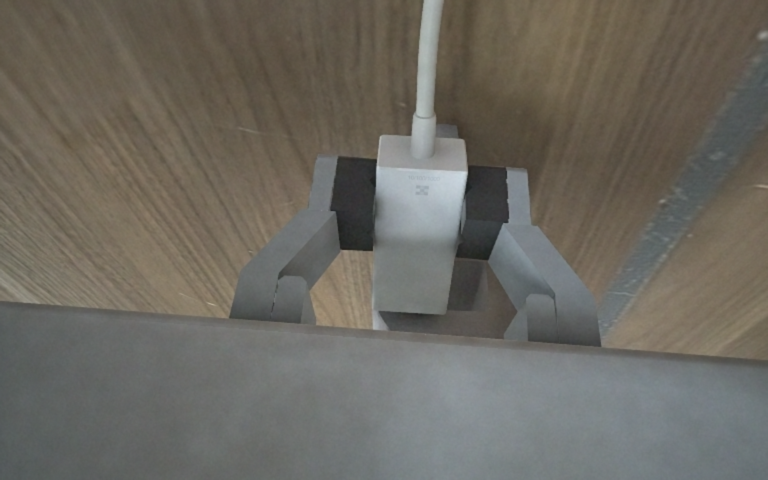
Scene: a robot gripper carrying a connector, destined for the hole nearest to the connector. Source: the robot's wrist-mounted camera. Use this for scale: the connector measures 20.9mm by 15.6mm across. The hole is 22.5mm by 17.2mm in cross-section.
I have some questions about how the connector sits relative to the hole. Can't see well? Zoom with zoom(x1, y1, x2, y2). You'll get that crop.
zoom(240, 0, 580, 340)
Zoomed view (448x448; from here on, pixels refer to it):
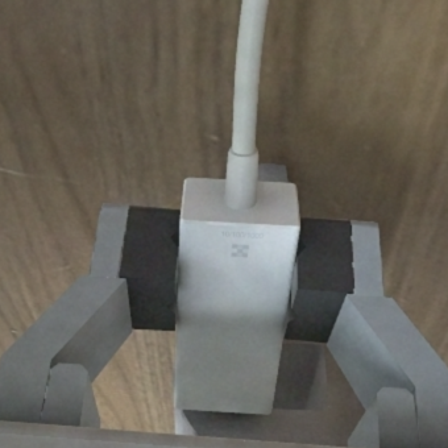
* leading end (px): x=223, y=386
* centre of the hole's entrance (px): x=276, y=375
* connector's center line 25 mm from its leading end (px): x=229, y=302
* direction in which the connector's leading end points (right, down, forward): [-0.02, 0.73, 0.69]
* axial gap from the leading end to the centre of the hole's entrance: 0.3 cm
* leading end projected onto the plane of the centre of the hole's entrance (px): x=222, y=392

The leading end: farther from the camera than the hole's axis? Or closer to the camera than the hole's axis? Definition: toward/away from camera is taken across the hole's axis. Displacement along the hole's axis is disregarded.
closer

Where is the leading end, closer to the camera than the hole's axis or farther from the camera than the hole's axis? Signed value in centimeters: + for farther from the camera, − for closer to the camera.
-0.6

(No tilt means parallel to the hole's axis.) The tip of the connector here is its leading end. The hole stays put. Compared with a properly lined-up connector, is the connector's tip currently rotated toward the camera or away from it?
The tip is rotated 13° toward the camera.

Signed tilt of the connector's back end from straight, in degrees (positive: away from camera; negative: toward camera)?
+13°

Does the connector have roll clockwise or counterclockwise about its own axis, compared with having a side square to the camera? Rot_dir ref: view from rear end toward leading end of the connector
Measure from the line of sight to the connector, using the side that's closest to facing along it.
counterclockwise

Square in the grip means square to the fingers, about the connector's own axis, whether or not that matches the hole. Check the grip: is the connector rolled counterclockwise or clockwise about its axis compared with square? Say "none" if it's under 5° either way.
none
